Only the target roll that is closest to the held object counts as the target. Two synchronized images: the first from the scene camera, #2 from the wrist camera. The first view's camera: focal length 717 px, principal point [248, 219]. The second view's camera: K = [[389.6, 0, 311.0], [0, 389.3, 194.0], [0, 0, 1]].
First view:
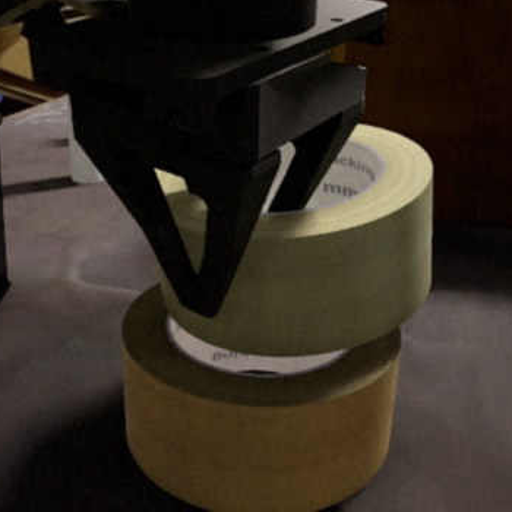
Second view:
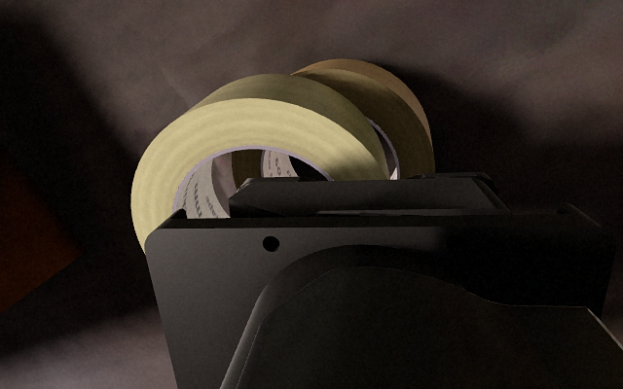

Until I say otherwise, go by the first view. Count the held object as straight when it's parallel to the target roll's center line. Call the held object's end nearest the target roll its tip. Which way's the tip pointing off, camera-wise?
Away from the camera.
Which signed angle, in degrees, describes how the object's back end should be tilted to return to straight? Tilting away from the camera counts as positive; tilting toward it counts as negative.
+5°
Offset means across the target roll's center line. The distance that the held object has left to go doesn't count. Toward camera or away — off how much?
19 mm away from the camera.
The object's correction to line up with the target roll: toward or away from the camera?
Toward
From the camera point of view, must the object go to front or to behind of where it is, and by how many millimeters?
To front, 19 mm
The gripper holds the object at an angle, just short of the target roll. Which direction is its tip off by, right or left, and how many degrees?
Right, 7 degrees
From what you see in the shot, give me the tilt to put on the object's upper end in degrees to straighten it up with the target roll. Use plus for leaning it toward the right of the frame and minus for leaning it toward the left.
7°
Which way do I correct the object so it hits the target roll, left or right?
left
